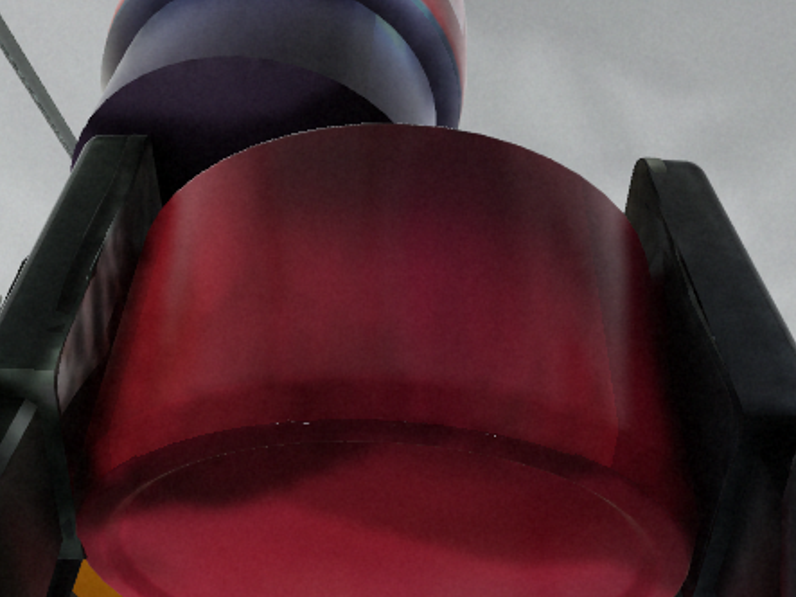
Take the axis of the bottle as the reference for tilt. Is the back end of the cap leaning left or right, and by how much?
Right, 2°
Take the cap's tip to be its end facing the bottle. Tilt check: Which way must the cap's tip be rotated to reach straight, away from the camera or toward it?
The tip must be rotated 8° away from the camera.
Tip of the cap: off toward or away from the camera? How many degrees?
Toward, 8°
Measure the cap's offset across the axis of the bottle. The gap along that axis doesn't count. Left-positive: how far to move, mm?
16 mm
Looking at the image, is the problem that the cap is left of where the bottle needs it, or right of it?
It's right of it.
